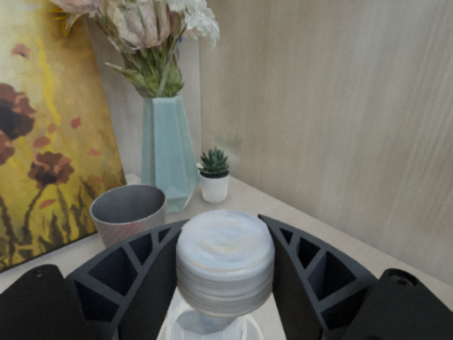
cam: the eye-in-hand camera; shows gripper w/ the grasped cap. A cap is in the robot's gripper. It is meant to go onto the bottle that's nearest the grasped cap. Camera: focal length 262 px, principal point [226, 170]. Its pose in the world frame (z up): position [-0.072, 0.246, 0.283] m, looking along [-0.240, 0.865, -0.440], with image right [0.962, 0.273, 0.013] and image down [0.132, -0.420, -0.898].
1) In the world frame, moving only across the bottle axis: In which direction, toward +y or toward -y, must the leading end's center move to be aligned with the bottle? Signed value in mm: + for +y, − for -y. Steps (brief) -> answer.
Move to the right ≈ -8.5 mm, along [0.95, 0.32, 0.00]
Move away from the viewer ≈ 1.1 mm, along [-0.32, 0.95, 0.00]
y: -8.5 × 0.32 + 1.1 × 0.95 = -1.7 mm
Final answer: -1.7

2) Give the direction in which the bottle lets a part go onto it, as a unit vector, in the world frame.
[0.00, 0.00, -1.00]

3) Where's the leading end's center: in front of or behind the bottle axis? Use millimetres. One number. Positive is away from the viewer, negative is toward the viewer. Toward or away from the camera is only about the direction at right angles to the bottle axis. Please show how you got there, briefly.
Leading end at [225, 274], bottle at [206, 299]
Gap along the axis ≈ 16.6 mm
Pushed straight on, it lands at [224, 300]
Its miss has a component of 2.1 px toward the viewer
Scale that way ≈ 1.96 px/mm
Offset = 2.1 / 1.96 = 1.1 mm
Final answer: -1.1

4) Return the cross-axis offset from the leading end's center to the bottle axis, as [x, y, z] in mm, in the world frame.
[-8.4, -1.7, 0.0]

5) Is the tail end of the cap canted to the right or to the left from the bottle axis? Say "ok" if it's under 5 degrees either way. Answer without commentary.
ok

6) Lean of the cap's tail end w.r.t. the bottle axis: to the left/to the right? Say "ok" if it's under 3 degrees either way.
ok

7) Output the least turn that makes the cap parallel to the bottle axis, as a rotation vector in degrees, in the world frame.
[1, 0, 0]

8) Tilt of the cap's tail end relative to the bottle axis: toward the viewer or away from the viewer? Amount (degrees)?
away, 1 degree

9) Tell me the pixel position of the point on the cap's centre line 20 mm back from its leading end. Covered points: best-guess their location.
[225, 236]

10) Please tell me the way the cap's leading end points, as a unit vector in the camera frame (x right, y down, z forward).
[-0.01, 0.91, 0.42]

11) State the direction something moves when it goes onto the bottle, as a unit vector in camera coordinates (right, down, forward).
[-0.01, 0.90, 0.44]

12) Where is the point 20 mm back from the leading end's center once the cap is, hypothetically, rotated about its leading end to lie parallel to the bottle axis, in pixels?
[225, 237]
